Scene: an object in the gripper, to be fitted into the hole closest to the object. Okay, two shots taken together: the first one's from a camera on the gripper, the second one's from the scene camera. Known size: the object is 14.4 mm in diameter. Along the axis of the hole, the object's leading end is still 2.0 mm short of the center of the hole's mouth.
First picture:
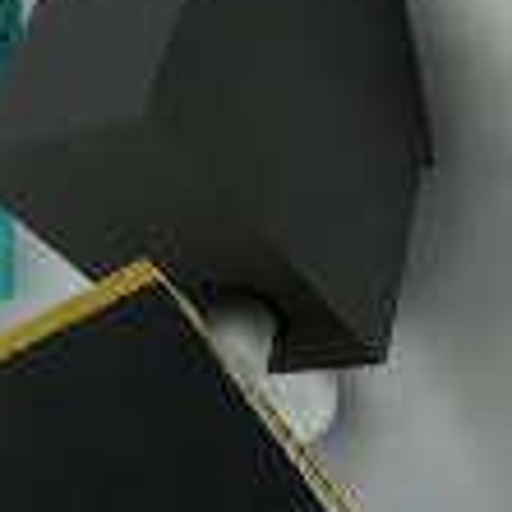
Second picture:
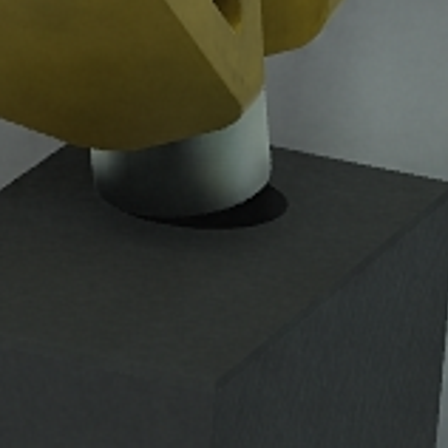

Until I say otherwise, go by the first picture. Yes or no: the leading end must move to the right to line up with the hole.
Yes

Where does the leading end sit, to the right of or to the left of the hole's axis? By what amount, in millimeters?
1.8 mm left

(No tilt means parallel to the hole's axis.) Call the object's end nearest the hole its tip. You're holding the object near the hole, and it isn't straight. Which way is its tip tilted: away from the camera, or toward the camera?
away

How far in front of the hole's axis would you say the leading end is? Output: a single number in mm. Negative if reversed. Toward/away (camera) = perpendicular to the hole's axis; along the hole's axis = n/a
+2.2

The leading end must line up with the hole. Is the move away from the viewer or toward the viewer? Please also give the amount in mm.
2.2 mm away
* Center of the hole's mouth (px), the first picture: [237, 315]
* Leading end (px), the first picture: [223, 317]
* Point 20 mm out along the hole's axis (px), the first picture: [200, 449]
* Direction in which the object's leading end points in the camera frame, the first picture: [0.27, -0.76, 0.59]
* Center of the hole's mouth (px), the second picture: [195, 197]
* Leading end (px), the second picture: [183, 183]
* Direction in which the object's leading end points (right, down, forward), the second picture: [0.09, 0.94, 0.34]
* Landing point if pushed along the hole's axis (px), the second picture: [181, 206]
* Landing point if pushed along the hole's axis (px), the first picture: [226, 304]

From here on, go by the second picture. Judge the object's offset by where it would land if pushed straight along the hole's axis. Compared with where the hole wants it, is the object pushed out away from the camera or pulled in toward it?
Pulled in

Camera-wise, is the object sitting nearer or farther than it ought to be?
nearer
